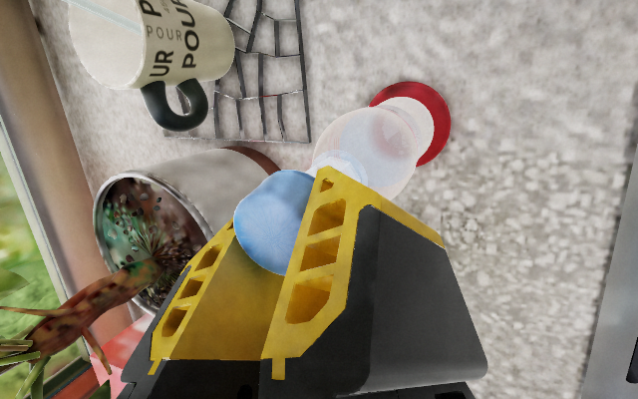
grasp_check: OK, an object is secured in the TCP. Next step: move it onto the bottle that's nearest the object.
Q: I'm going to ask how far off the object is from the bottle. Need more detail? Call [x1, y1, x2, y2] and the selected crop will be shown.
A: [230, 90, 420, 280]
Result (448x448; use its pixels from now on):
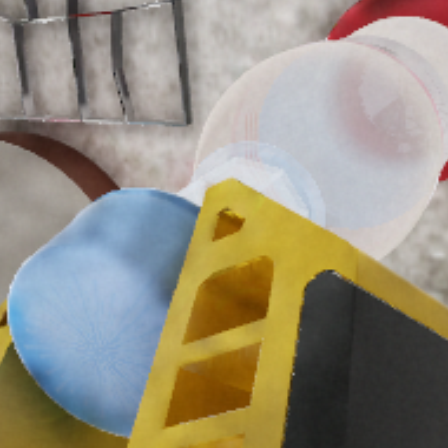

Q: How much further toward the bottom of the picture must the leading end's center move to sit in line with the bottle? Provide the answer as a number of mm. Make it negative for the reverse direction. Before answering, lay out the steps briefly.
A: Leading end at (163, 282), bottle at (221, 240)
Gap along the axis ≈ 35.0 mm
Pushed straight on, it lands at (245, 218)
Its miss has a component of 25.5 px toward the top of the picture
Scale that way ≈ 4.88 px/mm
Offset = 25.5 / 4.88 = 5.2 mm
So: 5.2

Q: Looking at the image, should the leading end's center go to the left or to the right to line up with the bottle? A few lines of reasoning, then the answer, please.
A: Leading end at (163, 282), bottle at (221, 240)
Gap along the axis ≈ 35.0 mm
Pushed straight on, it lands at (245, 218)
Its miss has a component of 23.7 px to the right
Scale that way ≈ 4.85 px/mm
Offset = 23.7 / 4.85 = 4.9 mm
So: Left

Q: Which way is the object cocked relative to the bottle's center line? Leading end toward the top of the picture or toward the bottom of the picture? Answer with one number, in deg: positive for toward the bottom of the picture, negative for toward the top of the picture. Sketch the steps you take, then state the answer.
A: Leading end at (163, 282)
10 mm back along its center line: (131, 316)
If it were straight, that would be at (131, 307)
The difference has a component of 10.4 px toward the bottom of the picture
At about 6.41 px/mm, that's 10.4 / 6.41 = 1.6 mm
Its back end leans asin(1.6 / 10) = 9° that way, so its leading end points toward the top of the picture
So: -9

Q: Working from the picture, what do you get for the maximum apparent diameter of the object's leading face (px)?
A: 212 px

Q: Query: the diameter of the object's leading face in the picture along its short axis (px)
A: 158 px

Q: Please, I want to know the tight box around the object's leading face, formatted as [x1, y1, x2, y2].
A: [71, 185, 262, 369]

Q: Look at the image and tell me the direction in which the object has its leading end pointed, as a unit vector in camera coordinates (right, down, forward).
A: [0.40, -0.47, 0.79]

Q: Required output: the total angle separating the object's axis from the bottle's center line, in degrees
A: 9°
